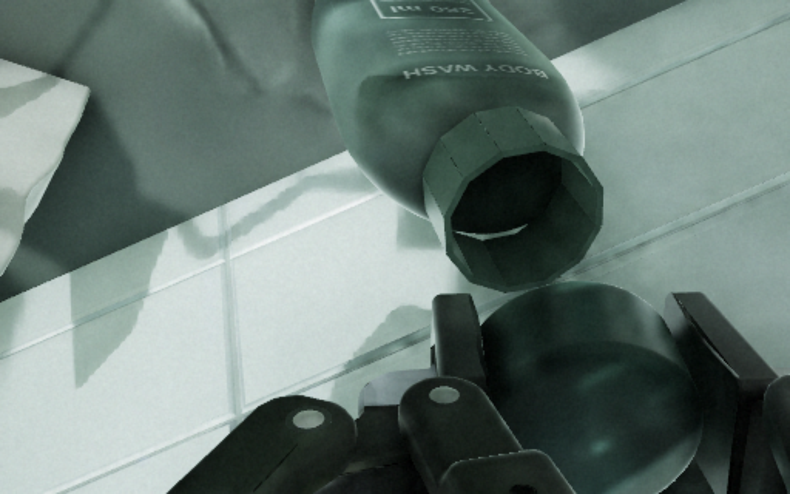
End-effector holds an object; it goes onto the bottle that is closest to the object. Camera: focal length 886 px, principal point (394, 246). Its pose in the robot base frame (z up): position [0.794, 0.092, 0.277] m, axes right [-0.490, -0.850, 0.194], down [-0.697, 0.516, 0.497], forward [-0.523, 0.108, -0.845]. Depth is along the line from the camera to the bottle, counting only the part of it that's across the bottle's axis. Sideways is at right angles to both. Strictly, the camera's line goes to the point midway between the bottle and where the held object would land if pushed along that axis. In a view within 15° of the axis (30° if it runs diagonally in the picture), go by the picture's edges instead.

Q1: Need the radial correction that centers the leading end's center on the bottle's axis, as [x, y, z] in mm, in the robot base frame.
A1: [16.6, -6.7, 0.0]
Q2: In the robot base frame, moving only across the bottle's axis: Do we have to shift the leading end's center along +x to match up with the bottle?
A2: Yes
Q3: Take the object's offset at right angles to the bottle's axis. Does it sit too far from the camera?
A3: Yes.
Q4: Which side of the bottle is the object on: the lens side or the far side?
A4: the far side
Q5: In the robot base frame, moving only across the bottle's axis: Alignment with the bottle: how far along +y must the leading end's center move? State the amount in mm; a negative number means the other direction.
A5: -7
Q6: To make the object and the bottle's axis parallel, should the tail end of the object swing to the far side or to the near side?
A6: Far side
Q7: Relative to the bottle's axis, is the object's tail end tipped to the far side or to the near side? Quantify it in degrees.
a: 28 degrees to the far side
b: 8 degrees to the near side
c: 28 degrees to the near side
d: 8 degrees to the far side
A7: b
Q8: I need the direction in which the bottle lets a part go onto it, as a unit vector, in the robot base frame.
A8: [0.00, 0.00, -1.00]
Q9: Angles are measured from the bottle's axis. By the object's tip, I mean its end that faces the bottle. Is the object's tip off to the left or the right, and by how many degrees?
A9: The right, 8°
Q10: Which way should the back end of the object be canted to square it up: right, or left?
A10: It should be canted right.
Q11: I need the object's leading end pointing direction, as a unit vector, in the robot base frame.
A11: [-0.14, -0.14, -0.98]
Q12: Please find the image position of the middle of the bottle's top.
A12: (524, 221)
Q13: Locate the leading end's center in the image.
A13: (567, 359)
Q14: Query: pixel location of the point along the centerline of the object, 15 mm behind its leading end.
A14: (583, 409)
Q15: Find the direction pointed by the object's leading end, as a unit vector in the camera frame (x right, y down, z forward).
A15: [-0.01, -0.46, 0.89]
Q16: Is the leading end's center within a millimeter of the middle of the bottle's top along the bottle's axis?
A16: No
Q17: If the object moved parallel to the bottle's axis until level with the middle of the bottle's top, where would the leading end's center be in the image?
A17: (530, 295)
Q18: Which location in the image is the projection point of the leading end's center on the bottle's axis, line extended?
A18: (564, 280)
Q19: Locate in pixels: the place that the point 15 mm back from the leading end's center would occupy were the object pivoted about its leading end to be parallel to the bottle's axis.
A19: (599, 412)
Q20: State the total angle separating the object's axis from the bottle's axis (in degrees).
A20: 11
